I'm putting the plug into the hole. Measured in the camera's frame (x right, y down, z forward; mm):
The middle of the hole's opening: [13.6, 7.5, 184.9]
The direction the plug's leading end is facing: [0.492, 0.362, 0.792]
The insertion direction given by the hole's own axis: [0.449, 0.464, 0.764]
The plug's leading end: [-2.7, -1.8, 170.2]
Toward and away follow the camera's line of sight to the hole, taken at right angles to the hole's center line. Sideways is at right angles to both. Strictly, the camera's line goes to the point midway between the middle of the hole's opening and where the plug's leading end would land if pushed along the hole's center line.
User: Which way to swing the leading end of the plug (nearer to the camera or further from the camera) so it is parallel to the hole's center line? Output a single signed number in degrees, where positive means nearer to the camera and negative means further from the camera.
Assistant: 3

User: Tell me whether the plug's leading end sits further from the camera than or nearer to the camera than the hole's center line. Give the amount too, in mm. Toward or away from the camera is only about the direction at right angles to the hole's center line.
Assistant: Further, 4.1 mm

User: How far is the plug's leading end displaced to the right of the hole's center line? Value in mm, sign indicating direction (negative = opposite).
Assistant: -5.4

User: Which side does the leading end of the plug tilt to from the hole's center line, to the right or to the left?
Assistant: Right
